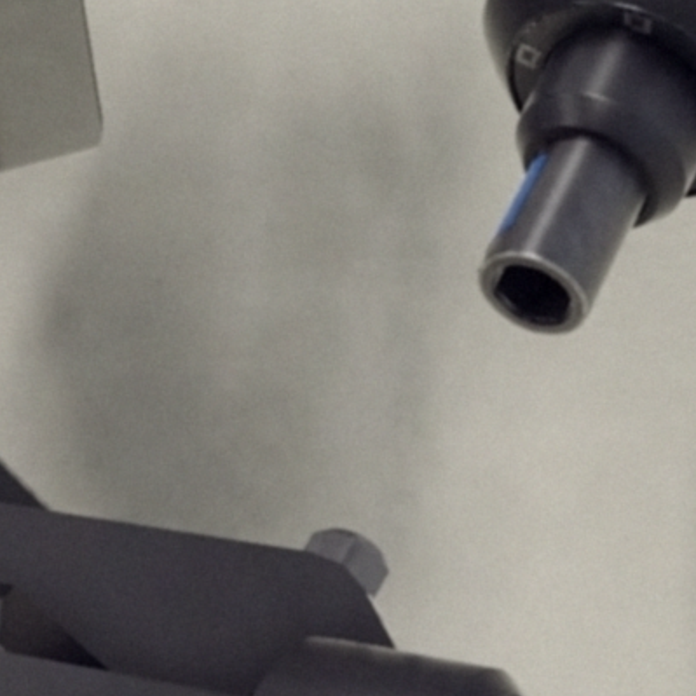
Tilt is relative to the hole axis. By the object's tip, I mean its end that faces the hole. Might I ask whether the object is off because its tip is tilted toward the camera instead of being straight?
No
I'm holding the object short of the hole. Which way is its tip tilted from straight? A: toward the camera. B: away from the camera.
B
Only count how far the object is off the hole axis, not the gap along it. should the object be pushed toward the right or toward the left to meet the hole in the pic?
toward the right
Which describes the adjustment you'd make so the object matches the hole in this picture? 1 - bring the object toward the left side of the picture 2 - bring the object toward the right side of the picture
2
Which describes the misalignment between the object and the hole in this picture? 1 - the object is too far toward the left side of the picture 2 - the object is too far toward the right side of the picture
1
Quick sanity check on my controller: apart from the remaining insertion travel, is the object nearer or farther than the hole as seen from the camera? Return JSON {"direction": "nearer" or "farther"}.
{"direction": "nearer"}
